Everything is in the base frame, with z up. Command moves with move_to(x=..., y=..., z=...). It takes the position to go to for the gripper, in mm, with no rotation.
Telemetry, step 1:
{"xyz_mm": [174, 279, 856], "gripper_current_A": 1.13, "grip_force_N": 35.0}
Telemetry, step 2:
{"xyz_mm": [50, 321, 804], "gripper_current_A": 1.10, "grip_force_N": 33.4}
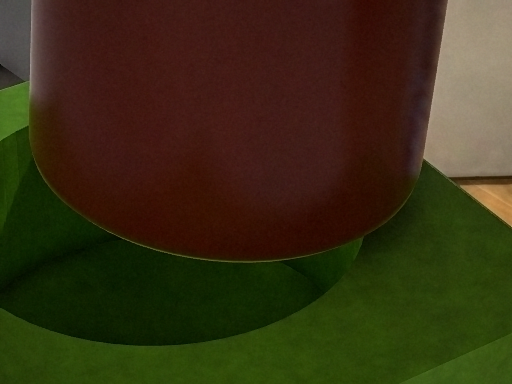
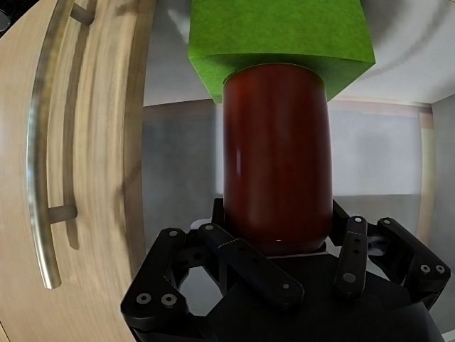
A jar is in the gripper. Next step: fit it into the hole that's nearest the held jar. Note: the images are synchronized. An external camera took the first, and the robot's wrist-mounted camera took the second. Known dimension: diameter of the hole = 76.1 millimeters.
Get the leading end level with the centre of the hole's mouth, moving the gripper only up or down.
move_to(x=50, y=321, z=798)
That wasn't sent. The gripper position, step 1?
[174, 279, 856]
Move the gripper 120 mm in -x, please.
move_to(x=-70, y=321, z=804)
